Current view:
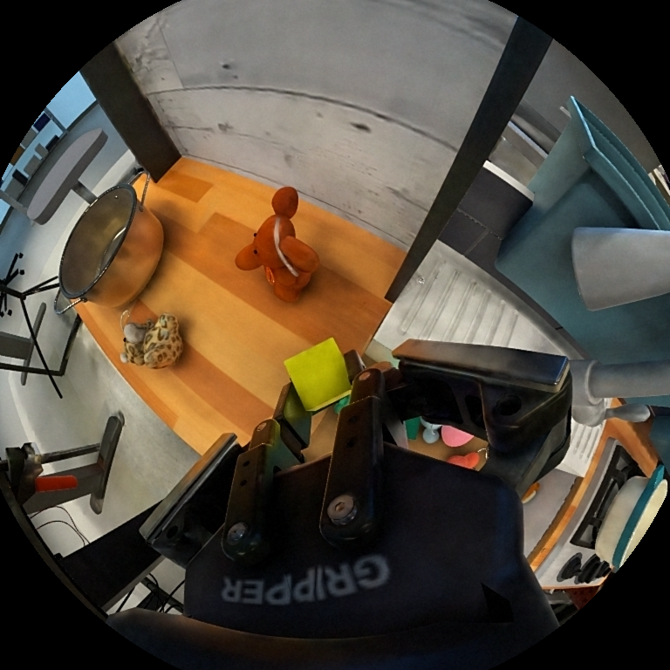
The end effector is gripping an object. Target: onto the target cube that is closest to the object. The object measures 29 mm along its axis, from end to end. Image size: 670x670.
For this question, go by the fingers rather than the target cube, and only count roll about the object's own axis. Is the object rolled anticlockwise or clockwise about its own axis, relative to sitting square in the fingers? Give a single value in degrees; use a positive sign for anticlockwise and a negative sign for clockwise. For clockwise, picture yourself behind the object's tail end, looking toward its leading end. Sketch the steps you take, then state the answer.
Across its leading end, its midline runs from [304, 390] to [346, 369]
Square in the fingers, that would run from [304, 390] to [346, 369]
So it's rolled about 0°
Final answer: 0

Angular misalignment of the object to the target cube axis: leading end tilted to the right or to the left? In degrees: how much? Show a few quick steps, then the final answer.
Leading end at [325, 380]
20 mm back along its center line: [321, 375]
If it were straight, that would be at [323, 380]
The difference has a component of 2.3 px to the left
At about 1.84 px/mm, that's 2.3 / 1.84 = 1.2 mm
Its tail end leans asin(1.2 / 20) = 3° that way, so its leading end points to the right
Final answer: 3° right

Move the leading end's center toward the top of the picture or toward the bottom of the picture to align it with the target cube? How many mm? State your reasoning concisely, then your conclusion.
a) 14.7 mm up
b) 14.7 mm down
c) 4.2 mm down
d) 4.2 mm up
Leading end at [325, 380], target cube at [319, 386]
Gap along the axis ≈ 6.3 mm
Pushed straight on, it lands at [326, 380]
Its miss has a component of 6.5 px toward the top of the picture
Scale that way ≈ 1.54 px/mm
Offset = 6.5 / 1.54 = 4.2 mm
Final answer: c

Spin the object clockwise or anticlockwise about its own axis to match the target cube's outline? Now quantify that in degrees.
4° anticlockwise

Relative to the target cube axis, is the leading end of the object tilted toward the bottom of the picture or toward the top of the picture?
Down

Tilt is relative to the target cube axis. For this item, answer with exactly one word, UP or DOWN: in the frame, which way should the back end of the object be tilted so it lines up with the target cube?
DOWN
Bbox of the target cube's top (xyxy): [288, 355, 350, 417]
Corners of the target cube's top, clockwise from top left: [288, 378], [327, 355], [350, 394], [311, 417]
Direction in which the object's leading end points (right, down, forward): [0.08, 0.29, 0.95]
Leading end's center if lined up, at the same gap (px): [318, 386]
